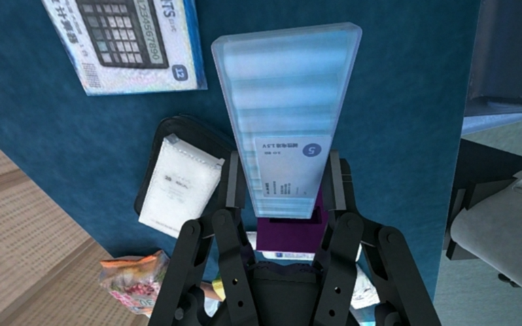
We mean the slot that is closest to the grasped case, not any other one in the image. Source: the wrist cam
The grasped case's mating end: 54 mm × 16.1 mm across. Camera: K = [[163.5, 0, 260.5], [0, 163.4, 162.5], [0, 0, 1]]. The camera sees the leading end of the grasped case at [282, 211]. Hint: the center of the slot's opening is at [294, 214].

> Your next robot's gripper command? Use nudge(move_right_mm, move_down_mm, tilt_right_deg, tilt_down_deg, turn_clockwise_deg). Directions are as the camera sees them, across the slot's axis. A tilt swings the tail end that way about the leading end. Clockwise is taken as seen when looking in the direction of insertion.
nudge(14.0, -1.5, 1, 13, -1)
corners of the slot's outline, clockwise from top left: [269, 204], [320, 205], [322, 224], [268, 222]
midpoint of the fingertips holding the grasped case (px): [282, 158]
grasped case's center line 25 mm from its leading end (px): [282, 198]
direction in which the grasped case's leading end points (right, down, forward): [0.10, 0.68, 0.73]
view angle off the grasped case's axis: 26 deg

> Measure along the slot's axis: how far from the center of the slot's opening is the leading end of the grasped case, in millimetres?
Hard to tell when looking along the axis: about 11 to 32 mm. A side view would help.
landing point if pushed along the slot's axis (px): [282, 215]
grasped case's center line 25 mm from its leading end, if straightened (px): [283, 204]
